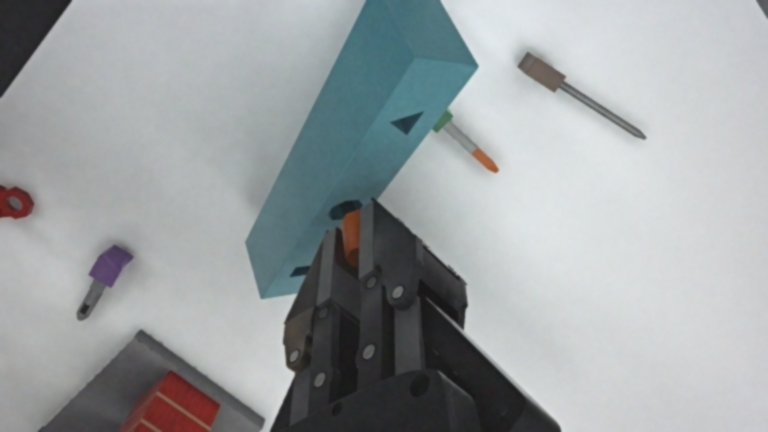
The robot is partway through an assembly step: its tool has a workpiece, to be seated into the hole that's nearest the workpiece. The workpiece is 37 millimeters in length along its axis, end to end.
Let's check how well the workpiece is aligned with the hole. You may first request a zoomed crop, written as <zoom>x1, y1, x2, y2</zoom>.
<zoom>320, 150, 420, 250</zoom>
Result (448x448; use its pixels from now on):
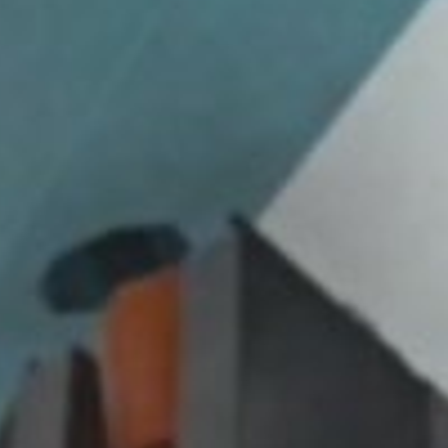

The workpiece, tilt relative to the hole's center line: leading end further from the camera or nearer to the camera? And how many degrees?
19.1° further

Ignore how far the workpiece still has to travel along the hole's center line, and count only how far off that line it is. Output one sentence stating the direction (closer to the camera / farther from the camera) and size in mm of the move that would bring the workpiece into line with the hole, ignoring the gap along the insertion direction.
Move it 9.5 mm farther from the camera.

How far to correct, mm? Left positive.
3.2 mm

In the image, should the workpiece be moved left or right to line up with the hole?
Left

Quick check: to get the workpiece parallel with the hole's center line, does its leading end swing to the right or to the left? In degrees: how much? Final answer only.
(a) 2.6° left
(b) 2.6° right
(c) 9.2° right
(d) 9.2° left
d
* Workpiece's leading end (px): [171, 318]
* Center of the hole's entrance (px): [113, 269]
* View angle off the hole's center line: 63.1°
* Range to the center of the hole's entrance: 21.3 cm
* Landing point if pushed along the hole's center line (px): [129, 210]
